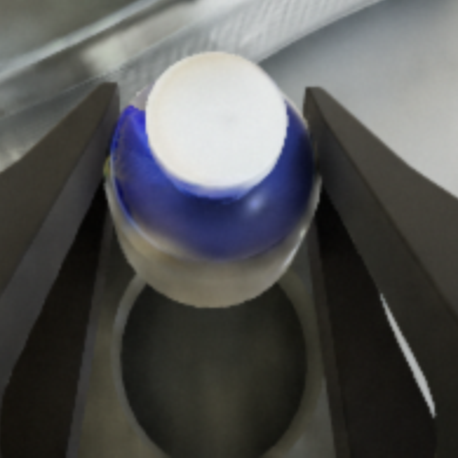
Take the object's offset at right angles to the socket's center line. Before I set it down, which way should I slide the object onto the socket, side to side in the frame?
Right
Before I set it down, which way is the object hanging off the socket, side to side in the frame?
Left
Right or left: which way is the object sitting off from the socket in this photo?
left
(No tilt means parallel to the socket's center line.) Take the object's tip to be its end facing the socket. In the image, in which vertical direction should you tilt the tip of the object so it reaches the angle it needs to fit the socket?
Up
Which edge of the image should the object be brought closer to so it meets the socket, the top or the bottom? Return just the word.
bottom
